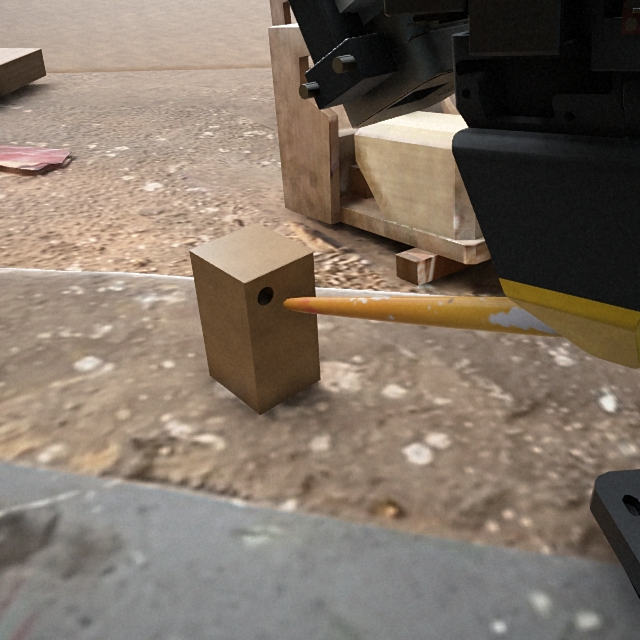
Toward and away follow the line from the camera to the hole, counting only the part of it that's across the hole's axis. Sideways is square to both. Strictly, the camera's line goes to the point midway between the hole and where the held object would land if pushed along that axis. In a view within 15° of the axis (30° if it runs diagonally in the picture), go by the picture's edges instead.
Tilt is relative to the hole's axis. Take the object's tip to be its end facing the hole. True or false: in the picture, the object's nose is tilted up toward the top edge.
False
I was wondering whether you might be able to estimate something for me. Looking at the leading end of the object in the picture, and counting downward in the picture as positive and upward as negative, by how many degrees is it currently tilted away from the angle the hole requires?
+15.9°
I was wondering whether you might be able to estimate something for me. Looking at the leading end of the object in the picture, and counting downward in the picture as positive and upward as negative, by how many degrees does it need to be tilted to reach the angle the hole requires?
-15.9°
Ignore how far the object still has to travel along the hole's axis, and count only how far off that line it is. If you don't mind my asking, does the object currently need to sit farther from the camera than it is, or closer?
closer
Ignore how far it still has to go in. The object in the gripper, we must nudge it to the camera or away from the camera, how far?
To the camera, 7 mm.
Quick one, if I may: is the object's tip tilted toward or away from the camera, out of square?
Away
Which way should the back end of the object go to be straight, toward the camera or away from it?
Away from the camera, by 14.1°.
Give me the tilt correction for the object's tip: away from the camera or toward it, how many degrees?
Toward the camera, 14.1°
